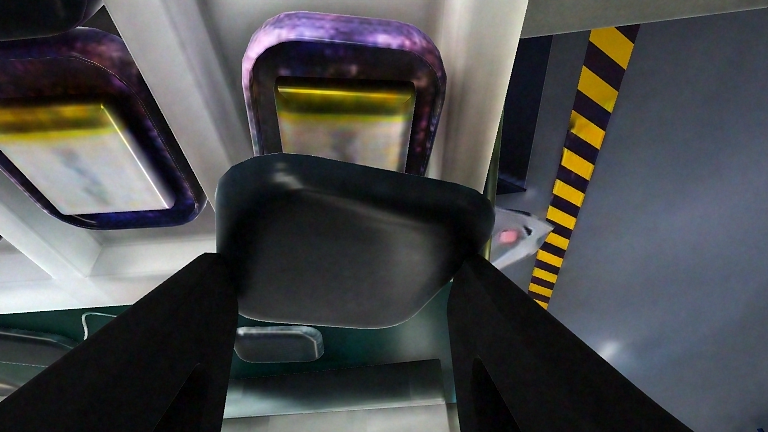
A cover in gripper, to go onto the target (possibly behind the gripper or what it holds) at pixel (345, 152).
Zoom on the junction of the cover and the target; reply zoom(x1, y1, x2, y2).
zoom(170, 52, 550, 432)
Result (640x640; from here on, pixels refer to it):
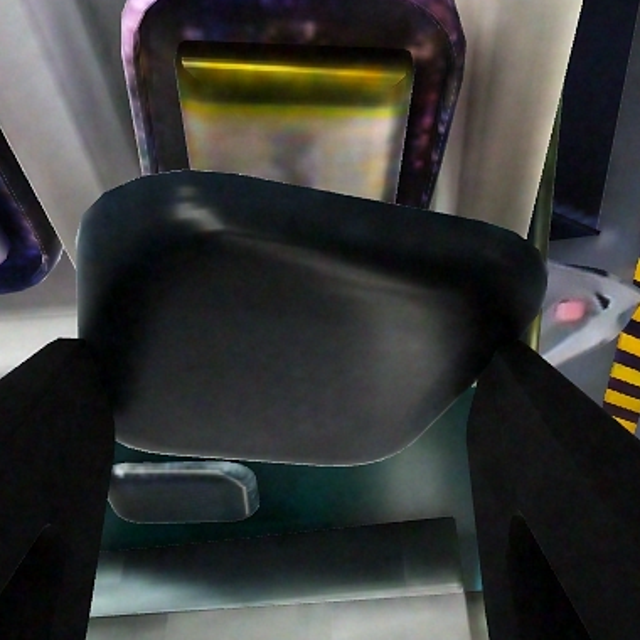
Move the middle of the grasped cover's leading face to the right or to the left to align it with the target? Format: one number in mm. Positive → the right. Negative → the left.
0.0
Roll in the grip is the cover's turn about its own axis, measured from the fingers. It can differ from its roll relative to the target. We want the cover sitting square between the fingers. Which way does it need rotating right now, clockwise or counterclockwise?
It needs rotating counterclockwise, by 14°.
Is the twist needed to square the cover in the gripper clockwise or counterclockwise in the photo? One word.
counterclockwise
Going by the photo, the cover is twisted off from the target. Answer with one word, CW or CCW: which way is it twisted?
CW
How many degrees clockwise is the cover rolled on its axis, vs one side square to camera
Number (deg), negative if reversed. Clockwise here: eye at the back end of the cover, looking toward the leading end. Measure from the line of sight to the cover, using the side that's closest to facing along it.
13
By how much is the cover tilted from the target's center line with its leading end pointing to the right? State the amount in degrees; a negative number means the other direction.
0
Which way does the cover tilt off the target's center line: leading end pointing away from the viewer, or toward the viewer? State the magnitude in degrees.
toward, 6 deg
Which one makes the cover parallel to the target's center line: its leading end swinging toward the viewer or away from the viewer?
away
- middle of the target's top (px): (295, 169)
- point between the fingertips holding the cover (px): (294, 383)
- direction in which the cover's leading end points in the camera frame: [-0.04, -0.81, 0.58]
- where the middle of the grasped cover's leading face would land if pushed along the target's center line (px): (295, 169)
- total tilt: 6 deg
